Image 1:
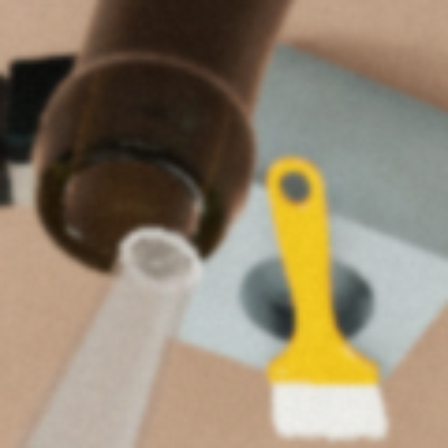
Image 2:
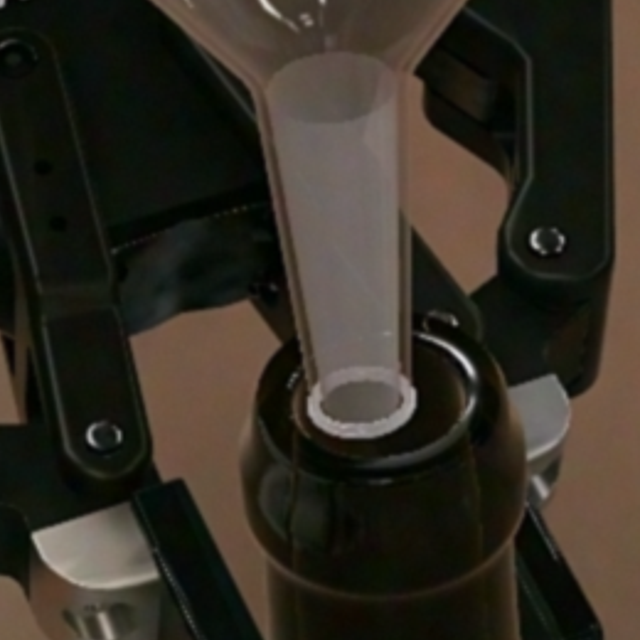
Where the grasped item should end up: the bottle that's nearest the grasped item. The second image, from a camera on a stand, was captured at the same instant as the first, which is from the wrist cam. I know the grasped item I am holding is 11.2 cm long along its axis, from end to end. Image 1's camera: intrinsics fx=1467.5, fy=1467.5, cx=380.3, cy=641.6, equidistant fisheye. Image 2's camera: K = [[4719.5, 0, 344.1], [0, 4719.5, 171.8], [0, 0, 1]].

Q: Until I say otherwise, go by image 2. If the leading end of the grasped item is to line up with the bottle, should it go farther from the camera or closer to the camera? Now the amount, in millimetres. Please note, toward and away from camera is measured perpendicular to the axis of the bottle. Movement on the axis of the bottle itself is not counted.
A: Farther, 7 mm

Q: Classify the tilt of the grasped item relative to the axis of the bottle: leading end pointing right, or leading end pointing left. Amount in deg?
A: Right, 2°

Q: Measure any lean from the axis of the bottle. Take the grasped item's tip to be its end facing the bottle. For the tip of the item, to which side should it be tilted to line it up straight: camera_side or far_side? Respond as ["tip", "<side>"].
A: ["tip", "far_side"]

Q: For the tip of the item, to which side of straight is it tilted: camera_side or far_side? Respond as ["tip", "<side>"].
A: ["tip", "camera_side"]
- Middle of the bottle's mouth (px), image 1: [129, 214]
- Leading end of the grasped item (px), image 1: [162, 256]
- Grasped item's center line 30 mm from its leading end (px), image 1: [95, 411]
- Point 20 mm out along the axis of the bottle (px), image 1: [102, 315]
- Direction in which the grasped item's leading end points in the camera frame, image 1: [0.21, -0.84, 0.51]
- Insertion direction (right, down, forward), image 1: [0.08, -0.86, 0.50]
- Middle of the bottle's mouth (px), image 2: [378, 392]
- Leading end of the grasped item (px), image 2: [362, 408]
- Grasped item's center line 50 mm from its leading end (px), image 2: [325, 29]
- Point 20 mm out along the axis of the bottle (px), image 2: [371, 261]
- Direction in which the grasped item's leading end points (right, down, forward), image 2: [0.08, 0.83, 0.55]
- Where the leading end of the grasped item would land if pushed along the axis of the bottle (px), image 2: [363, 433]
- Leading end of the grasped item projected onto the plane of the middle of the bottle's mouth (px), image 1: [166, 237]

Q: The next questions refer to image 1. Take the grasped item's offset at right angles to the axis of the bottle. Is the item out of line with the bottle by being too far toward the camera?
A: No

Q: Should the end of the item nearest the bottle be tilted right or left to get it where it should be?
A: left
